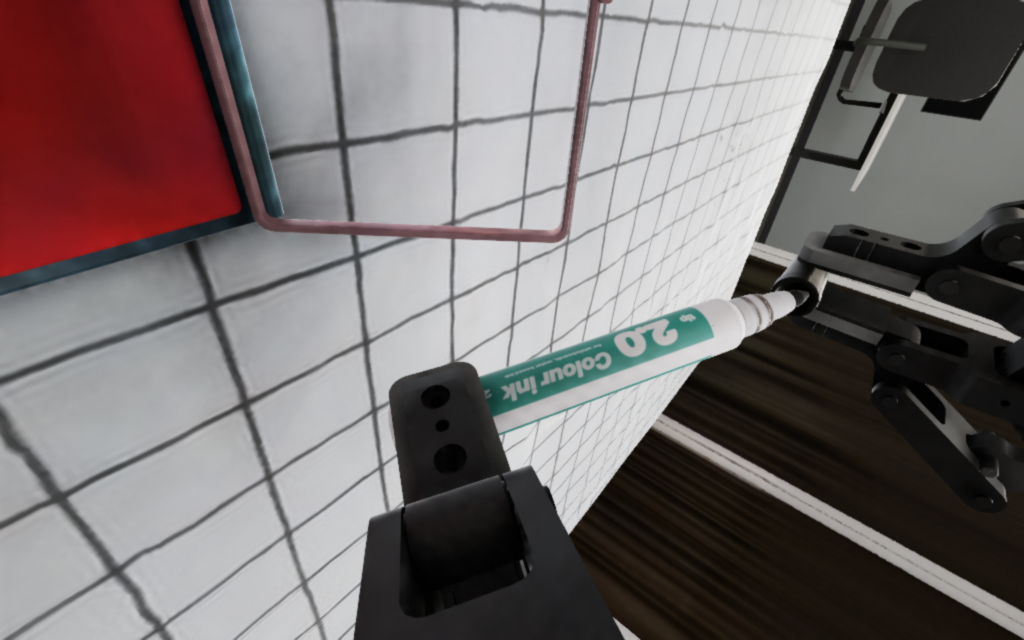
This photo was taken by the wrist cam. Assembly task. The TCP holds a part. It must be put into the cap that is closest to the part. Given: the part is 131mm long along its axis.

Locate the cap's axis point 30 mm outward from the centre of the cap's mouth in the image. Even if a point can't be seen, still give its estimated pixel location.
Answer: (772, 334)
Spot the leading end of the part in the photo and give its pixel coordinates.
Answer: (807, 293)
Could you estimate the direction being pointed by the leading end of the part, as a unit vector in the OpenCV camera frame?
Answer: [0.93, -0.30, 0.20]
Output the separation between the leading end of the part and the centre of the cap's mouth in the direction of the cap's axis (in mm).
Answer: 24.7 mm
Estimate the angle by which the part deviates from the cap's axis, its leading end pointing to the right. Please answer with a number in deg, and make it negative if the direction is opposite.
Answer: +30
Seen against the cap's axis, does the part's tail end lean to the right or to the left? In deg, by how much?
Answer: Left, 30 degrees
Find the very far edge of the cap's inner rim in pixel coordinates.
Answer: (785, 311)
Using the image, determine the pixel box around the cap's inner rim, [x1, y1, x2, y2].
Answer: [774, 281, 813, 313]
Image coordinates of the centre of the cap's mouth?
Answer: (793, 298)
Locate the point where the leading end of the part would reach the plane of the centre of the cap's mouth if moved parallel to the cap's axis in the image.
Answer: (822, 265)
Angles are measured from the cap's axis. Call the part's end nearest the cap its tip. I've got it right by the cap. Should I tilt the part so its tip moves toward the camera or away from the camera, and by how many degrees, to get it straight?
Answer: Tip away from the camera, 13°
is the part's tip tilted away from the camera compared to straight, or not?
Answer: no
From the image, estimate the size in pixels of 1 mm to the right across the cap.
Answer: 3.0
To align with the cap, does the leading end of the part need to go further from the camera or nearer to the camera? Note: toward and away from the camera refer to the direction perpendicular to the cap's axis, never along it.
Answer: Further
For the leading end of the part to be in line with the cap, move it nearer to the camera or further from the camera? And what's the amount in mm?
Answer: Further, 15.2 mm
